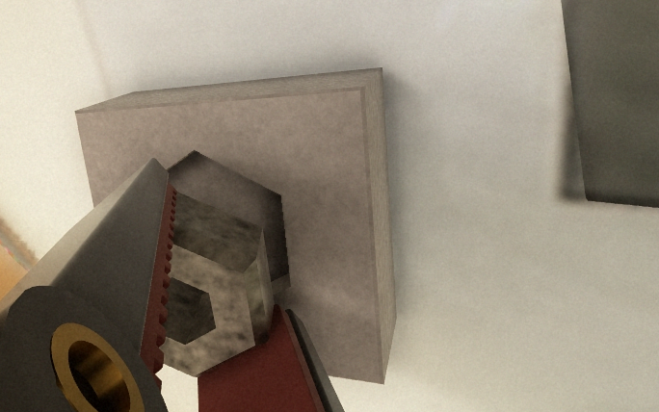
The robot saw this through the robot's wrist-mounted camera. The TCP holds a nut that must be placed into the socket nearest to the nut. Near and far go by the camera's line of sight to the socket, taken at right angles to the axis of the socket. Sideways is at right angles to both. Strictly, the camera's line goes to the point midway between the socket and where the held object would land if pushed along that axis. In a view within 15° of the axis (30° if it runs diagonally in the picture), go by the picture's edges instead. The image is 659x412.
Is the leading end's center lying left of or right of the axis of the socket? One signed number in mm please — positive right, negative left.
2
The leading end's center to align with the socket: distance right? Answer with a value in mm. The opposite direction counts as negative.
-2
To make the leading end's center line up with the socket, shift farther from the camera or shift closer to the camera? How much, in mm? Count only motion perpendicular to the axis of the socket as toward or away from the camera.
closer, 1 mm
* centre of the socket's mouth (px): (206, 238)
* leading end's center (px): (195, 264)
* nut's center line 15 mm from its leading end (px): (178, 309)
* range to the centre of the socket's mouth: 12.0 cm
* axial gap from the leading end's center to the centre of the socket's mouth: 8 mm
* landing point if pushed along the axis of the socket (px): (210, 248)
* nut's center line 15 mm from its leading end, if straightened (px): (161, 300)
